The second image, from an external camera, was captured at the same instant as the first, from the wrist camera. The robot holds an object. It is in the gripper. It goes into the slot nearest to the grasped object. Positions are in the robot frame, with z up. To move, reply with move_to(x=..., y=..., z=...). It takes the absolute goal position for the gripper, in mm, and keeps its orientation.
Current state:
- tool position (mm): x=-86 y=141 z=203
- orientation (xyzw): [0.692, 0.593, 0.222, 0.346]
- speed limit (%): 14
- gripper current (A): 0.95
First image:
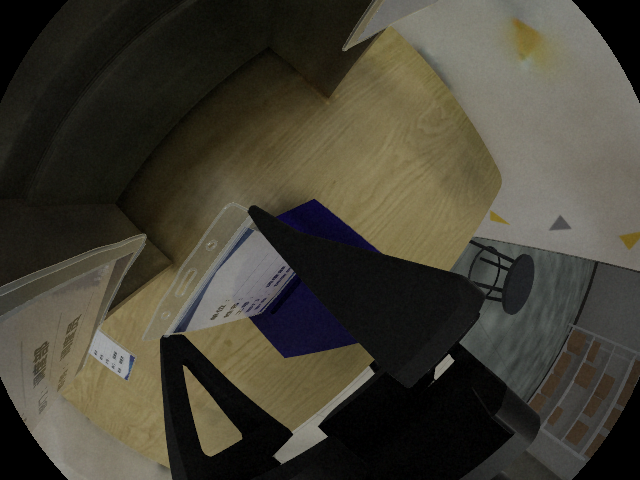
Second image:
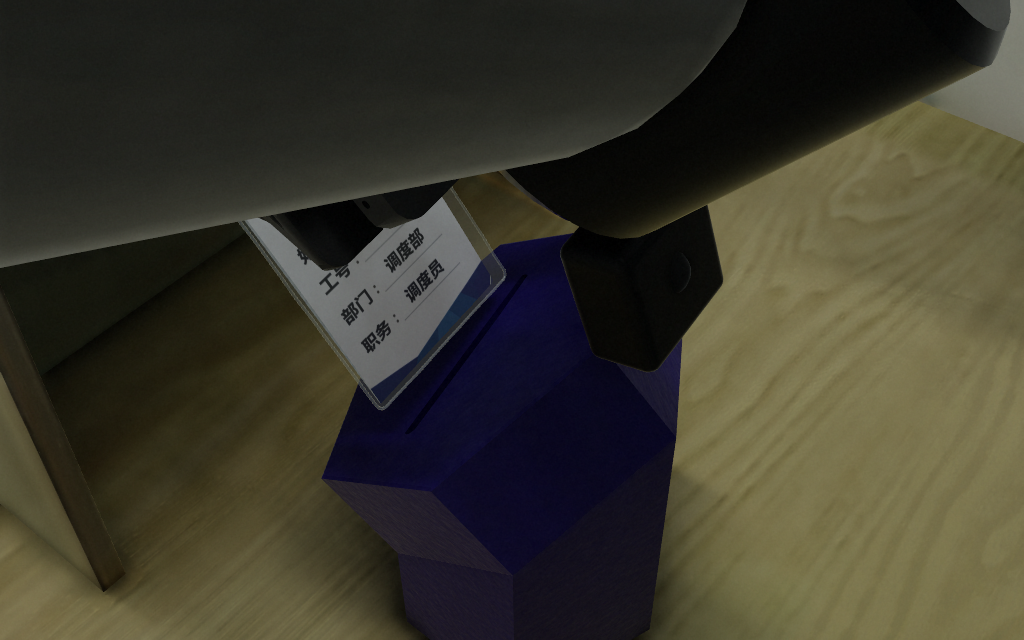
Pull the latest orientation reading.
[0.692, 0.593, 0.222, 0.346]

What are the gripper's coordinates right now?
x=-86 y=141 z=203
